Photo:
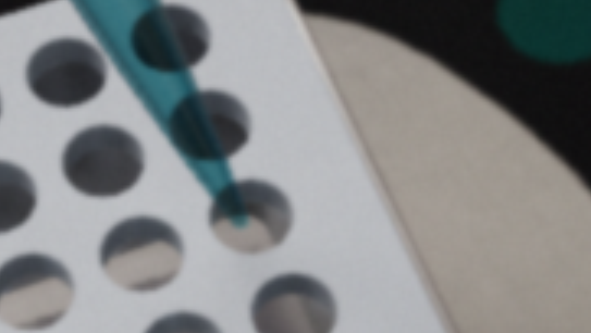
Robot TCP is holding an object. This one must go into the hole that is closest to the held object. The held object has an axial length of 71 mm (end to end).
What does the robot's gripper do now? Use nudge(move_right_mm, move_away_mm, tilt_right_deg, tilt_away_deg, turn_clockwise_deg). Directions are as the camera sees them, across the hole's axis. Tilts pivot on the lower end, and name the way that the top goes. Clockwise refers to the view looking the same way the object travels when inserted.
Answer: nudge(0.9, 1.4, 17, -4, 0)
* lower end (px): (241, 222)
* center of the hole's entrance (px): (251, 216)
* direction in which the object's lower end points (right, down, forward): [0.29, 0.41, 0.86]
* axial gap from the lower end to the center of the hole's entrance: 1 mm
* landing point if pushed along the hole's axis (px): (241, 229)
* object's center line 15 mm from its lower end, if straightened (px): (240, 130)
